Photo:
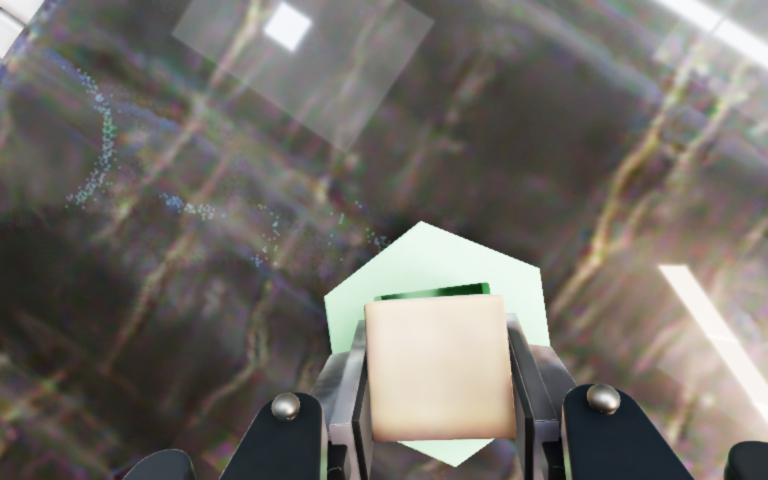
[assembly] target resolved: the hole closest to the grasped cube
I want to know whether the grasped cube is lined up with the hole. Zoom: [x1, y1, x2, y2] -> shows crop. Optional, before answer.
[300, 230, 530, 460]
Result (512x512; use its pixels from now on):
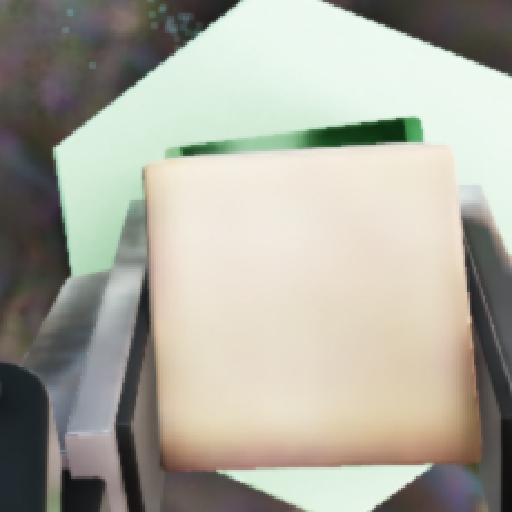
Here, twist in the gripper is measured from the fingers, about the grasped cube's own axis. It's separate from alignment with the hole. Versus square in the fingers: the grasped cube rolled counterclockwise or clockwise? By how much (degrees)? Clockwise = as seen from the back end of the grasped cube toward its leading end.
counterclockwise, 0.5°
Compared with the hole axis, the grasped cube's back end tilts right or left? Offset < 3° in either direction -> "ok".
ok
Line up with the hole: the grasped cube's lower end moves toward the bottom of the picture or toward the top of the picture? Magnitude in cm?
up, 0.04 cm
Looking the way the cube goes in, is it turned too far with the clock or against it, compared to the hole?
With it
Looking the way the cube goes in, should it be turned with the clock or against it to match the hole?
Against it
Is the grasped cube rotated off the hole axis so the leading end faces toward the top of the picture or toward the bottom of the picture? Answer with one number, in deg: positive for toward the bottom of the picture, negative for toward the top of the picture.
7.8
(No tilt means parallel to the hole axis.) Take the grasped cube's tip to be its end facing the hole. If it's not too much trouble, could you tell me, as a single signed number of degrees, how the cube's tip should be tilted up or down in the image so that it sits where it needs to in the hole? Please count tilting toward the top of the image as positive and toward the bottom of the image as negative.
+7.8°
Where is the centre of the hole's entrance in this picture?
(307, 256)
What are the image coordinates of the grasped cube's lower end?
(306, 264)
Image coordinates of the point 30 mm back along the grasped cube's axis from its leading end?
(306, 302)
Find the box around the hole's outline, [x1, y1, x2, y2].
[162, 115, 455, 393]
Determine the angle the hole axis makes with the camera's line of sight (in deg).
14.5°
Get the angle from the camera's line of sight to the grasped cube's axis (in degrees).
7.0°
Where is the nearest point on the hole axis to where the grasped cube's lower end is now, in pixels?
(308, 261)
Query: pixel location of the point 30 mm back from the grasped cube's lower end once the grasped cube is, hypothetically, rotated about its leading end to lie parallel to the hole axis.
(315, 344)
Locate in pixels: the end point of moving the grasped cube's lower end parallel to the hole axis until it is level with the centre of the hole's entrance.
(306, 258)
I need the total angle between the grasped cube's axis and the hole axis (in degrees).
8.0°
